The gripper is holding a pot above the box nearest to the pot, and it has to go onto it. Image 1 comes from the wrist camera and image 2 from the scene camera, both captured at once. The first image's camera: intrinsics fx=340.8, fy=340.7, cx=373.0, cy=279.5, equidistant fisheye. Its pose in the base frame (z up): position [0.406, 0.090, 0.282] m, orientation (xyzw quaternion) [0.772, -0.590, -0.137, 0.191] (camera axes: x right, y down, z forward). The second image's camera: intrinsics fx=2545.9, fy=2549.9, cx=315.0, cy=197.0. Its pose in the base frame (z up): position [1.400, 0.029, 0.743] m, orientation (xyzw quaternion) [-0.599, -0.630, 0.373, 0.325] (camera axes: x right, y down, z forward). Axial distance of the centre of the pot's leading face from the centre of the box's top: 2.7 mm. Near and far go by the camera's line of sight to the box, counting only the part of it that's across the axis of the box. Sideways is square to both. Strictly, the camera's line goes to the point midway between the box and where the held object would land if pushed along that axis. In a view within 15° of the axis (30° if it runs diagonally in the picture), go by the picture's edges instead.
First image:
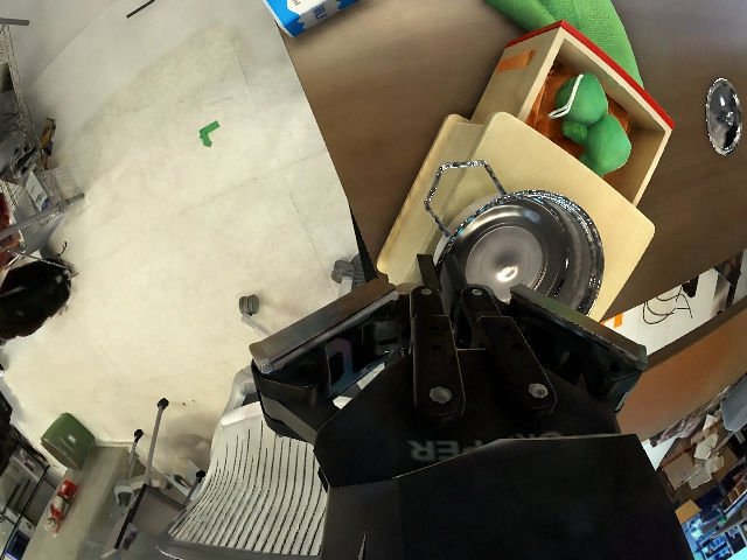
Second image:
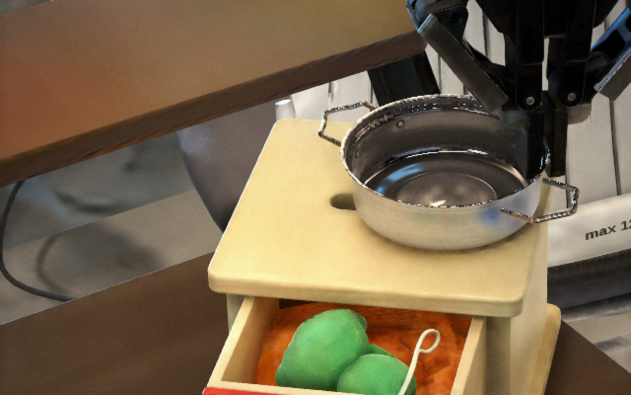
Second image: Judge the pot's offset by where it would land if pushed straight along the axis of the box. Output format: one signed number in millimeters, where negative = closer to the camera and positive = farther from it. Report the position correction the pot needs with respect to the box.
4.8

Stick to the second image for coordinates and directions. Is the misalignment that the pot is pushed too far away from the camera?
No

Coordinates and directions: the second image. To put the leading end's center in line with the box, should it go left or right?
left

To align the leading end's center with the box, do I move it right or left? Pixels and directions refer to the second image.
left

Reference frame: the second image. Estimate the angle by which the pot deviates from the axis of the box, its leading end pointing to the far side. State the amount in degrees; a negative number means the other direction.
3

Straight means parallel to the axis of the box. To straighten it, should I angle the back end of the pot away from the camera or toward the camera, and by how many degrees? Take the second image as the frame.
Away from the camera, 3 degrees
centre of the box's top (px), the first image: x=536, y=280
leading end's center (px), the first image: x=504, y=266
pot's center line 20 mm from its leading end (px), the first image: x=518, y=280
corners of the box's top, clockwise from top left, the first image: x=498, y=106, x=658, y=228, x=546, y=389, x=378, y=337
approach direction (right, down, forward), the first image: [-0.01, -0.46, 0.89]
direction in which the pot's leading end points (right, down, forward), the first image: [-0.02, -0.42, 0.91]
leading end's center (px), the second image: x=446, y=201
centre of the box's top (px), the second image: x=391, y=202
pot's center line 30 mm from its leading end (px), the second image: x=445, y=149
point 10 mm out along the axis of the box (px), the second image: x=390, y=184
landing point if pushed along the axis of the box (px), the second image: x=446, y=206
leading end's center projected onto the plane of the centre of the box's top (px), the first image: x=503, y=264

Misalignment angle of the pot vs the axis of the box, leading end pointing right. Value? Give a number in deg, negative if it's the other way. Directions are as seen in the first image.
-2
